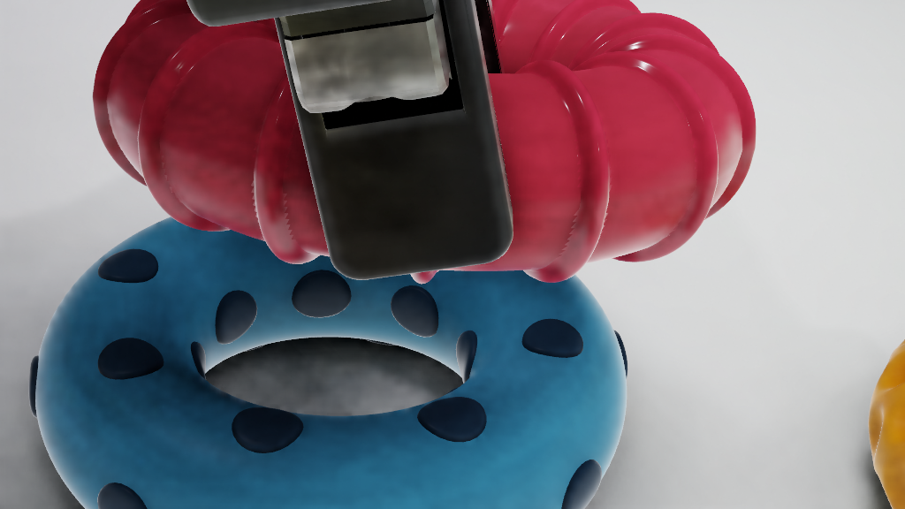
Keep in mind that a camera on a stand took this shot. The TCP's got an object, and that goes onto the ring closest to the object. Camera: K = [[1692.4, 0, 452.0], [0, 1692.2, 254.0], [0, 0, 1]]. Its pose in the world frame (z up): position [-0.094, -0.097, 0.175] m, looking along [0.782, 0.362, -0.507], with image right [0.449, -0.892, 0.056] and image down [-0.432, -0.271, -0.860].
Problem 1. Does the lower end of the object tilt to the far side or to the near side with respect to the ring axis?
Near side

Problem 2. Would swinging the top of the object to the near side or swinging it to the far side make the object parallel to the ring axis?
Near side

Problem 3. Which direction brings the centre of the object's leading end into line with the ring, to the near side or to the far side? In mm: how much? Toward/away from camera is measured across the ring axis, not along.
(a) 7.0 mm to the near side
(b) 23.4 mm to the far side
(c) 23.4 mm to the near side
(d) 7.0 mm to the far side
d

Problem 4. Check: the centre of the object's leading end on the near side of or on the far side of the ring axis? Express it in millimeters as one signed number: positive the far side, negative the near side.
-7.0

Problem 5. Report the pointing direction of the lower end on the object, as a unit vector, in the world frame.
[-0.18, -0.05, -0.98]

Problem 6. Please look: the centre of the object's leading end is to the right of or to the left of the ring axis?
Right

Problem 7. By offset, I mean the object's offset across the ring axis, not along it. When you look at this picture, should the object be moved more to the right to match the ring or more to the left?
left

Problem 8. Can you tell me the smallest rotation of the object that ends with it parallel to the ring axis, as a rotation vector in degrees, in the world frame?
[3, -11, 0]

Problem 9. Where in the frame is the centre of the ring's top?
(334, 295)

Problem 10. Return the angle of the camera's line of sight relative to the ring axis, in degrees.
58

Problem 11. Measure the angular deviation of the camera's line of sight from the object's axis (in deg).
72

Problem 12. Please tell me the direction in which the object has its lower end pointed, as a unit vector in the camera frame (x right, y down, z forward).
[-0.09, 0.94, 0.33]

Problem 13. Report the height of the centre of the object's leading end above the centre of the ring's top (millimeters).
22.6

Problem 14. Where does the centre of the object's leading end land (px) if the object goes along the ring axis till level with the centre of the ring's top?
(411, 322)

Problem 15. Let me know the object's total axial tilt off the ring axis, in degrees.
11
